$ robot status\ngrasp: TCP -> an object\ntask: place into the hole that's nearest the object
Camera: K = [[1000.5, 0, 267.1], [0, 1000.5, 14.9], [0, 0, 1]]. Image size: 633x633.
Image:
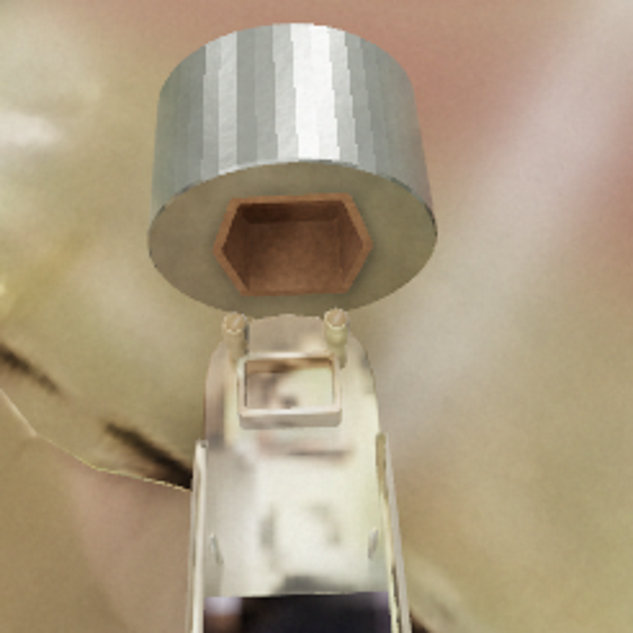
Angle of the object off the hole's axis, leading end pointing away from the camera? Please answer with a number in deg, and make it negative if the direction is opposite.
-1.7

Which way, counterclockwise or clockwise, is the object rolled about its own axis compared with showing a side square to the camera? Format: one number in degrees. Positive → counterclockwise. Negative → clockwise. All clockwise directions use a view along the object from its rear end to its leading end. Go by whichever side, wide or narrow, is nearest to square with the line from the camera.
0.8

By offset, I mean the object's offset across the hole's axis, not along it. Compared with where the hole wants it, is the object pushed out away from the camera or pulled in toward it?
Pulled in

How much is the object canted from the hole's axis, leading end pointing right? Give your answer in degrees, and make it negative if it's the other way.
0.2

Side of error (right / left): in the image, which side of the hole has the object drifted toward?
Left

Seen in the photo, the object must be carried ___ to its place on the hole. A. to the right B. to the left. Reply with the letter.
A
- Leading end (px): [286, 317]
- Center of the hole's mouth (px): [292, 248]
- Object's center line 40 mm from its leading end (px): [296, 571]
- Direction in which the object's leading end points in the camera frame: [-0.02, -0.72, 0.69]
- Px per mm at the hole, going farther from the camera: 2.6
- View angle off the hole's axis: 57.8°
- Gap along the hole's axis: 27.5 mm
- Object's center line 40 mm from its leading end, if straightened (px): [296, 569]
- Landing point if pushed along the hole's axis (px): [281, 186]
